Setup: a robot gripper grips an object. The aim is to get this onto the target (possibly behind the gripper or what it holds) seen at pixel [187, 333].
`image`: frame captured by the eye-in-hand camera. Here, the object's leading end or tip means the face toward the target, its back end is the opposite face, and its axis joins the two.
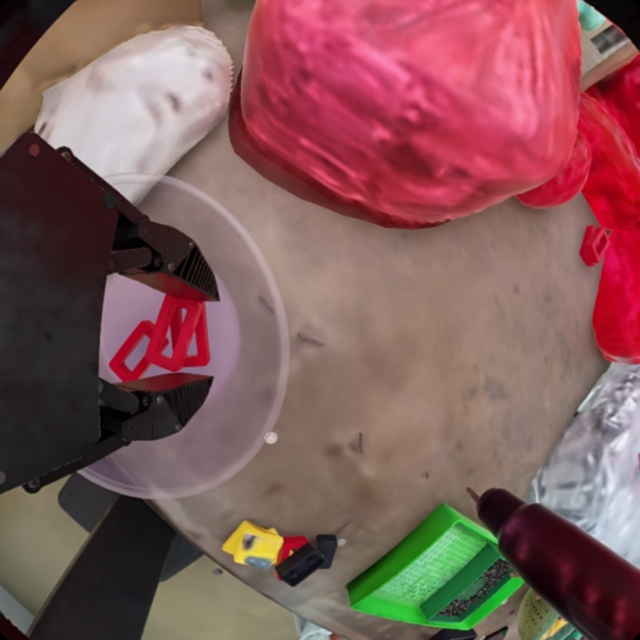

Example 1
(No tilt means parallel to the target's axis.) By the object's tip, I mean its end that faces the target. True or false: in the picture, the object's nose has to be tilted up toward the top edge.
True

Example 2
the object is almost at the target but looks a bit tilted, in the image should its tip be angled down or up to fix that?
its tip should be angled up.

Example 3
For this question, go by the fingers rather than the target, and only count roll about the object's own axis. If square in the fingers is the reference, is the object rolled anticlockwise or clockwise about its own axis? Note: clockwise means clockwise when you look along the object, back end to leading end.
clockwise

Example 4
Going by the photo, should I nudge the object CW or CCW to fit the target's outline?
Nudge it 24° CCW.

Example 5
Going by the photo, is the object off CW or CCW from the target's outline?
It's off 24° CW.

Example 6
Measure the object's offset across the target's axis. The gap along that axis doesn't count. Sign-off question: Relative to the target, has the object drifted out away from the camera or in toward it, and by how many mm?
Out away from the camera, 6.3 mm

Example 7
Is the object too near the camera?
No
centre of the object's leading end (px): [175, 332]
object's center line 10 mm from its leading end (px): [171, 331]
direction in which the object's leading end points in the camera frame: [-0.17, 0.08, 0.98]
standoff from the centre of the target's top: 3.6 mm
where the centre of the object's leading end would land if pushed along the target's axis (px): [177, 332]
